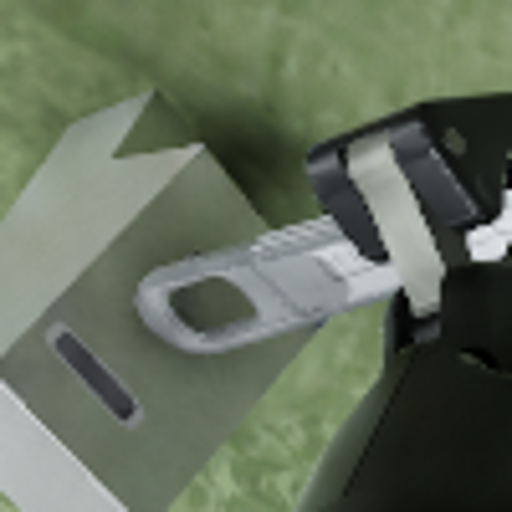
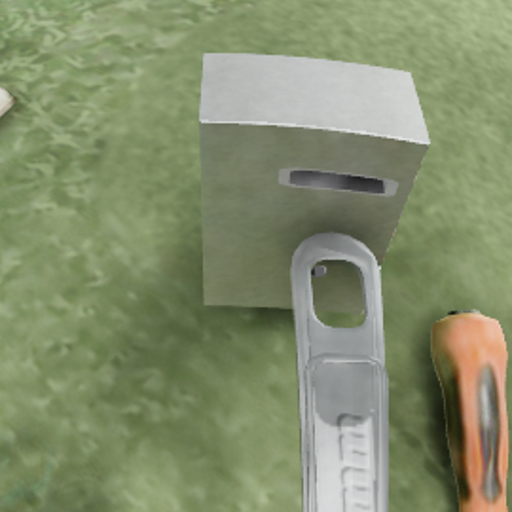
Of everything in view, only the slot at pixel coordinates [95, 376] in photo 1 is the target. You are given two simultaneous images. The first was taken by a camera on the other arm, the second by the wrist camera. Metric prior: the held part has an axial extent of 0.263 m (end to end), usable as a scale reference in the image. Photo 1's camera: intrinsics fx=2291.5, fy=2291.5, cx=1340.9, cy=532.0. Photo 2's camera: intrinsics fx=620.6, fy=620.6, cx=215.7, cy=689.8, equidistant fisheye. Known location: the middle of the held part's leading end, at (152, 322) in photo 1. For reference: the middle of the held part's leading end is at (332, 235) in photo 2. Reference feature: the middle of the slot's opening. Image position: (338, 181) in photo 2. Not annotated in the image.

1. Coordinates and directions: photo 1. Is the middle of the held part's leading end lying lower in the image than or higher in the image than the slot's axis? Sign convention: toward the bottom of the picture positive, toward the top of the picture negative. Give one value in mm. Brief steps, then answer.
Leading end at (152, 322), slot at (95, 376)
Gap along the axis ≈ 4.7 mm
Pushed straight in, it lands at (138, 324)
Its miss has a component of 47.0 px toward the top of the picture
Scale that way ≈ 4.21 px/mm
Offset = 47.0 / 4.21 = 11.2 mm
=> -11.2
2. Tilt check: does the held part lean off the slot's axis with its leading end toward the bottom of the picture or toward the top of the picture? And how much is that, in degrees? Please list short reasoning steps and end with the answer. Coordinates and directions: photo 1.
Leading end at (152, 322)
50 mm back along its center line: (313, 273)
If it were straight, that would be at (298, 305)
The difference has a component of 30.6 px toward the top of the picture
At about 4.33 px/mm, that's 30.6 / 4.33 = 7.1 mm
Its back end leans asin(7.1 / 50) = 8° that way, so its leading end points toward the bottom of the picture
=> down, 8°
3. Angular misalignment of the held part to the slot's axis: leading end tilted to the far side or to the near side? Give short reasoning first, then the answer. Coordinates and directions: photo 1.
If it were straight, the held part would be seen about 38° from end-on
It's seen about 46° from end-on
Its back end leans 46 - 38 = 8° to the far side, so its leading end points to the near side
=> near side
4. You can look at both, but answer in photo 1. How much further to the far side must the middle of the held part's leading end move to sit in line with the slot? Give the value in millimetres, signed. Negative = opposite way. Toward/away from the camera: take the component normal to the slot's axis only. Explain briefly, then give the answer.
Photo 1: leading end at (152, 322), slot at (95, 376)
Photo 2: leading end at (332, 235), slot at (338, 181)
Let g be the gap along the axis, d the offset away from photo 1's camera, and s the offset downward in photo 1
s ≈ -11.2 mm
In photo 1 it looks 13.8 mm out along the axis: 0.6 g + 0.8 d + 0.01 s = 13.8
In photo 2 it looks -3.4 mm across the axis (right is positive): -0.76 d - 0.65 s = -3.4
Solving: g = 4.4 mm, d = 14.1 mm
=> -14.1
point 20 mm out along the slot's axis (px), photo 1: (153, 370)
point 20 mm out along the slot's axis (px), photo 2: (344, 233)
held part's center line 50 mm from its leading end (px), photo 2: (341, 396)
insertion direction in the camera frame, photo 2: [0.02, -1.00, 0.00]
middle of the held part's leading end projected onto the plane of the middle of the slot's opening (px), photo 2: (331, 223)
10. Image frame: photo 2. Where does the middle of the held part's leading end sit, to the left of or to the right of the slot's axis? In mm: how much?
left, 3.1 mm
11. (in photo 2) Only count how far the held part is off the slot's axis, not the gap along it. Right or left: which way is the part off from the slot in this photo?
It's off to the left.
